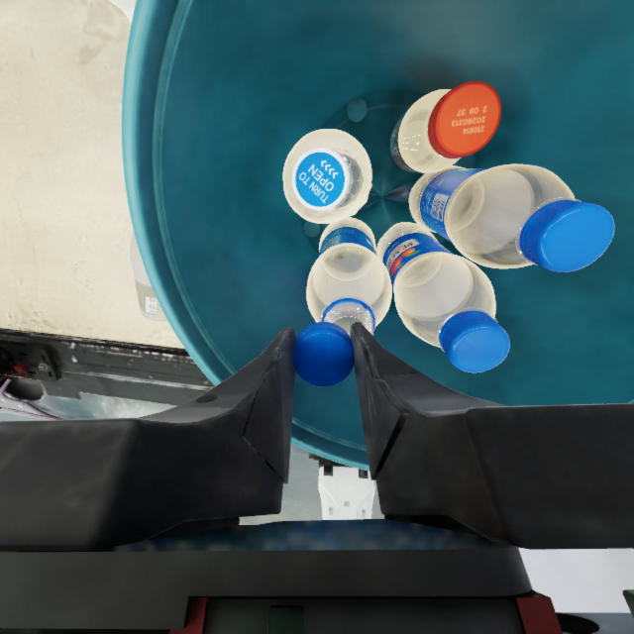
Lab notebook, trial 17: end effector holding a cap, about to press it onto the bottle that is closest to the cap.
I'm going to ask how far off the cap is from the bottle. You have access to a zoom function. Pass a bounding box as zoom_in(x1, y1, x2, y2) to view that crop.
zoom_in(250, 280, 390, 420)
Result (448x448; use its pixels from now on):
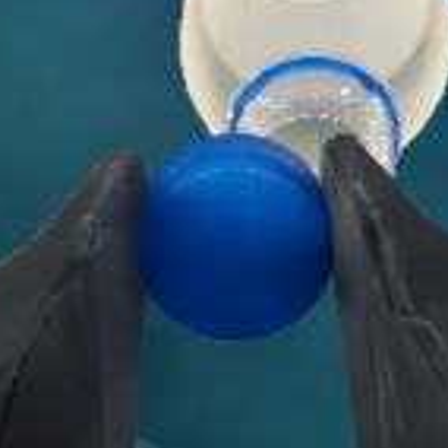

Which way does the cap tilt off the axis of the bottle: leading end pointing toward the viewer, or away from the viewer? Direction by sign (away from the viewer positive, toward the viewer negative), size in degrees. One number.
14

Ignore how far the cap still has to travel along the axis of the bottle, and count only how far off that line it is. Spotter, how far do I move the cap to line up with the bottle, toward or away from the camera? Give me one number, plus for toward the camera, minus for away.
+4.2 mm

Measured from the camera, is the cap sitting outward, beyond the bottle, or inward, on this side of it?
Outward

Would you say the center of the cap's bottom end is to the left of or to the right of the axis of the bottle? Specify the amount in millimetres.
Left, 12.4 mm
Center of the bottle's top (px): (314, 177)
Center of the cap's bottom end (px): (235, 224)
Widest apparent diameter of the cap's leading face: 189 px
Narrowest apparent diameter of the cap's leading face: 180 px
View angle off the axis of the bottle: 30°
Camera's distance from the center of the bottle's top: 15.4 cm
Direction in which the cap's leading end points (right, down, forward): [0.02, -0.22, 0.98]
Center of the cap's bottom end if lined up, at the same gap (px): (314, 207)
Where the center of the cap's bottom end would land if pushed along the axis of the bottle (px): (239, 193)
